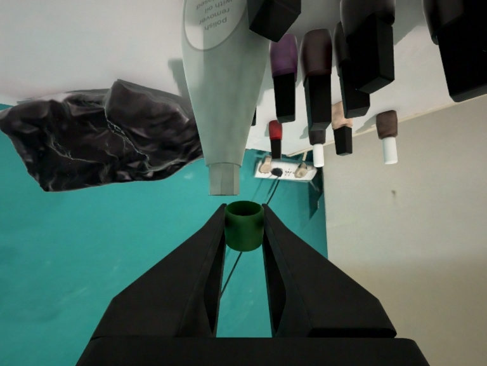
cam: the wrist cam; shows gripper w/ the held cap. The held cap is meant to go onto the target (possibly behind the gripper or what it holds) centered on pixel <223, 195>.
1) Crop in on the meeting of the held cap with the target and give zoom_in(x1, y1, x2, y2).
zoom_in(190, 160, 320, 290)
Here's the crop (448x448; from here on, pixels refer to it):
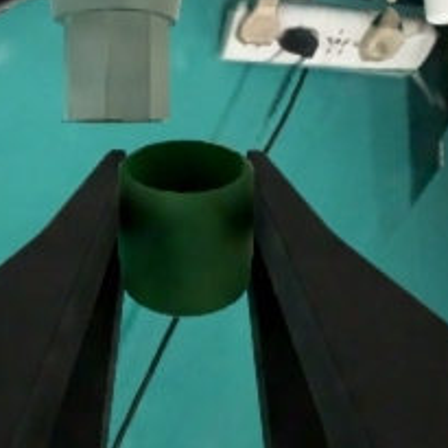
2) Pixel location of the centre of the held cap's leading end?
[185, 164]
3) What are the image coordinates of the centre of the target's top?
[115, 121]
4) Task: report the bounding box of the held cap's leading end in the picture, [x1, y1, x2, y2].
[116, 136, 254, 198]
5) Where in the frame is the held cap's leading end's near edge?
[190, 198]
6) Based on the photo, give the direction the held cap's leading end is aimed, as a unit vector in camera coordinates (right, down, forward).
[0.00, -0.95, -0.31]
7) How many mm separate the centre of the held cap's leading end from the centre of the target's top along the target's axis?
7.2 mm
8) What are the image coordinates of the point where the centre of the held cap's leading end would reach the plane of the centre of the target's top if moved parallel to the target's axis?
[185, 120]
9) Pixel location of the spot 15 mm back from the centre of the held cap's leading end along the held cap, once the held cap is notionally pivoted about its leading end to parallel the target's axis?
[186, 258]
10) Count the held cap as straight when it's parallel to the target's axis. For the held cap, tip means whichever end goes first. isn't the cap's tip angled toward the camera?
yes
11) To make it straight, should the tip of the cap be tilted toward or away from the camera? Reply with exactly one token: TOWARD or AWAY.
AWAY
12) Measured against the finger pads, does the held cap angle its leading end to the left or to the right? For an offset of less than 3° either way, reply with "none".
none
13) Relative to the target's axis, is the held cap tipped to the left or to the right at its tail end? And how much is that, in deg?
1° right
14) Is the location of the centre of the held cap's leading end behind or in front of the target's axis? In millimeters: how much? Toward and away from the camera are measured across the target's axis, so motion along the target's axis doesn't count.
Can't tell exactly from this view: probably between 13.0 mm in front and 8.0 mm behind. I'd look again from closer, or from another side.
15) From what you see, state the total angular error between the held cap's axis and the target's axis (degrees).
25
